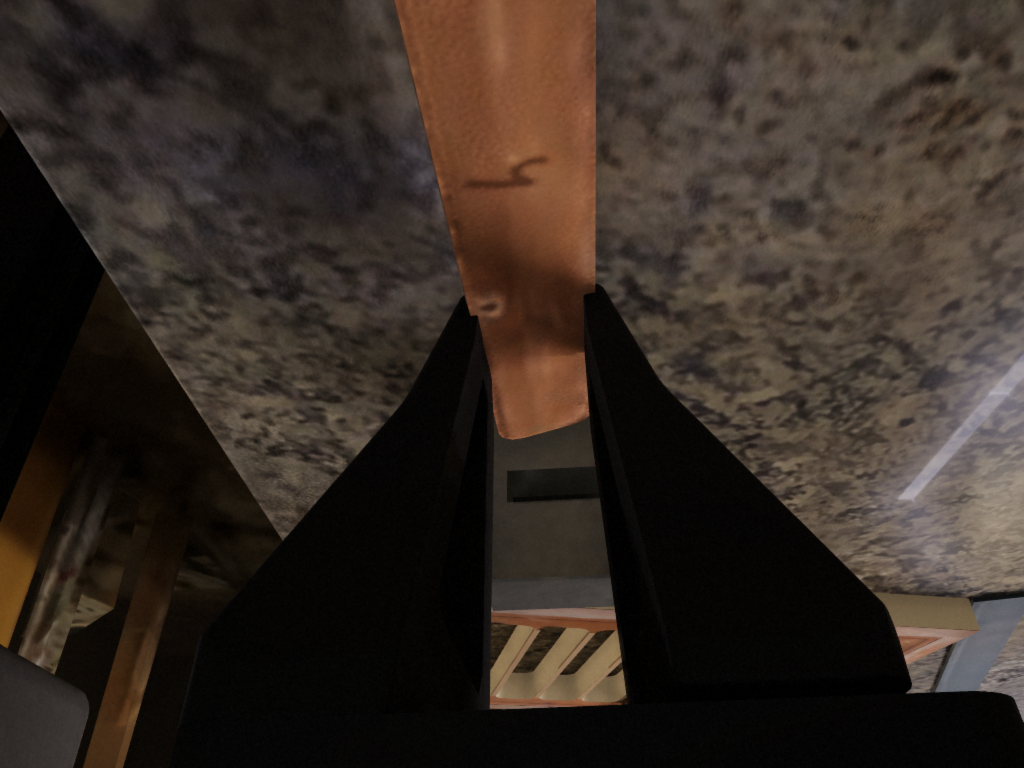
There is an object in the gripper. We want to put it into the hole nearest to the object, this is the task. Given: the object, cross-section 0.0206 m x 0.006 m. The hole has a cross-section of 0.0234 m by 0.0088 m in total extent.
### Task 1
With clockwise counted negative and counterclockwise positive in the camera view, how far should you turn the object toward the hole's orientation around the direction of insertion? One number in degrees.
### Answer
-14°
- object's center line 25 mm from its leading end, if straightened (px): [535, 347]
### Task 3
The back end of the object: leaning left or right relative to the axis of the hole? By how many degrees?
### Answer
0°
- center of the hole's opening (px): [554, 484]
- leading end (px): [544, 419]
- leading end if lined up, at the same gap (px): [545, 417]
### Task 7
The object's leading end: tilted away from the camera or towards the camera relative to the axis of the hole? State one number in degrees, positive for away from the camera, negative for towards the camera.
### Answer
5
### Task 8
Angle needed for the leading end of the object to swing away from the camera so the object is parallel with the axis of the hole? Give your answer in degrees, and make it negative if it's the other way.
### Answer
-5
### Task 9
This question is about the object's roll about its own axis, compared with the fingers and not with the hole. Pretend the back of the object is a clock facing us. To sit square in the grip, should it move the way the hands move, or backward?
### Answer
It should move the way the hands move, 13°.
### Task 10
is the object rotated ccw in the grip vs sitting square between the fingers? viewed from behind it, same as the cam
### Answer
yes
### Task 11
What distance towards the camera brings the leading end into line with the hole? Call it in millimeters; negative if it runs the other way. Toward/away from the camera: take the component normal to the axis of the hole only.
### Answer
-0.4
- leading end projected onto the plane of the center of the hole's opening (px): [552, 485]
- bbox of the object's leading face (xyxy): [501, 396, 587, 441]
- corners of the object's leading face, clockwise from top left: [501, 417], [579, 396], [587, 420], [508, 441]
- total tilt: 5°
